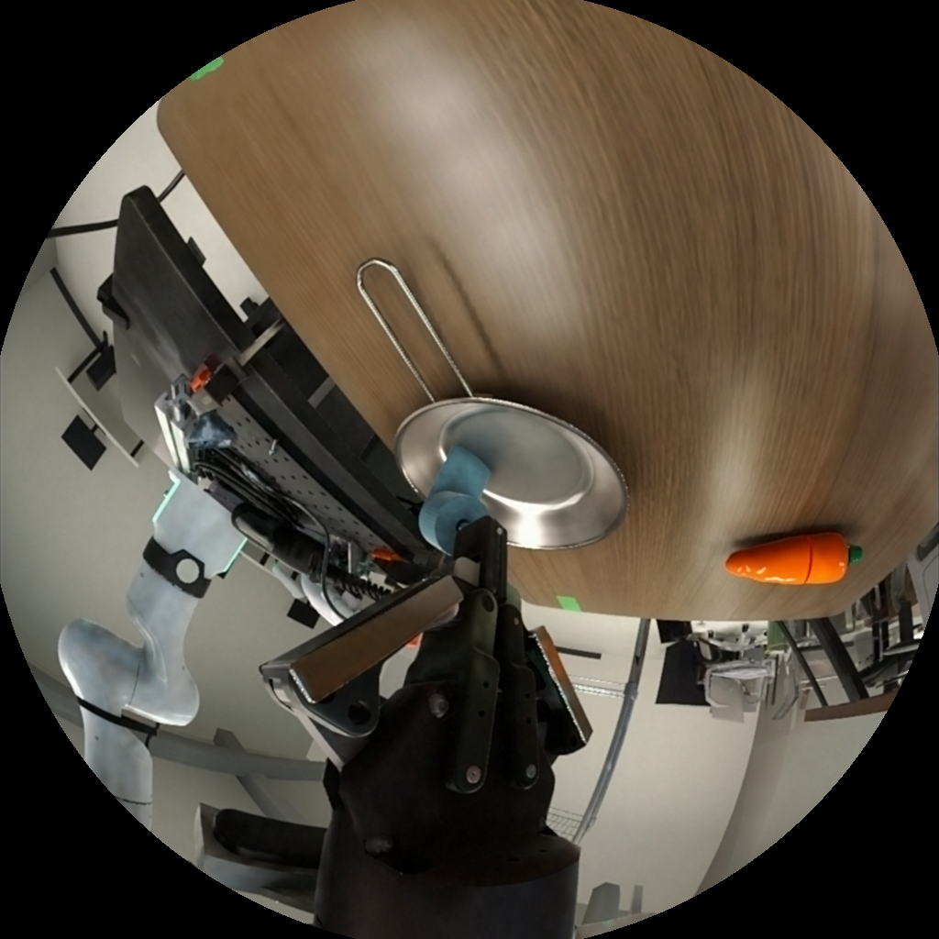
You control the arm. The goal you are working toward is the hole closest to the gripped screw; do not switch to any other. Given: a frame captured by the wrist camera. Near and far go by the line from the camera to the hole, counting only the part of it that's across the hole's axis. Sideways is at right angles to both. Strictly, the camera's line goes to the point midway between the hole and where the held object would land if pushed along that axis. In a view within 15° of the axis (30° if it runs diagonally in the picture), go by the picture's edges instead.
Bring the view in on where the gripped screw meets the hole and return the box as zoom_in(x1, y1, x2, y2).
zoom_in(400, 470, 500, 570)
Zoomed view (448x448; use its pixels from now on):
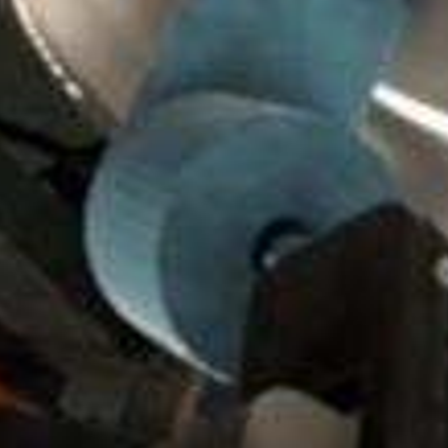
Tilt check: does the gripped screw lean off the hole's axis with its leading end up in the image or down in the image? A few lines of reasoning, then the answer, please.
Leading end at (285, 260)
20 mm back along its center line: (395, 270)
If it were straight, that would be at (373, 298)
The difference has a component of 34.9 px up in the image
At about 10.12 px/mm, that's 34.9 / 10.12 = 3.4 mm
Its rear end leans asin(3.4 / 20) = 10° that way, so its leading end points down in the image
Answer: down
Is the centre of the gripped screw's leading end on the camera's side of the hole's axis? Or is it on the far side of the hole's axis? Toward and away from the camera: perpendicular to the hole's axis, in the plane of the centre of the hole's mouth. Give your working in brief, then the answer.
Leading end at (285, 260), hole at (286, 254)
Gap along the axis ≈ 3.9 mm
Pushed straight in, it lands at (270, 254)
Its miss has a component of 14.6 px towards the camera
Scale that way ≈ 7.88 px/mm
Offset = 14.6 / 7.88 = 1.9 mm
Answer: camera's side
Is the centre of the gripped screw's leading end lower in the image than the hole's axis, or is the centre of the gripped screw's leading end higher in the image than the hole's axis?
lower
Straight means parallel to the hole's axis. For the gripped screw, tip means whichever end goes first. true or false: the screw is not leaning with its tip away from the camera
true
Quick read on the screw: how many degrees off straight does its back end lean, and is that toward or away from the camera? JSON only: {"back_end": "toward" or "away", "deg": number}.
{"back_end": "away", "deg": 4}
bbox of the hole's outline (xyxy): [251, 216, 321, 291]
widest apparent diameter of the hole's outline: 77 px
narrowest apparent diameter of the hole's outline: 68 px
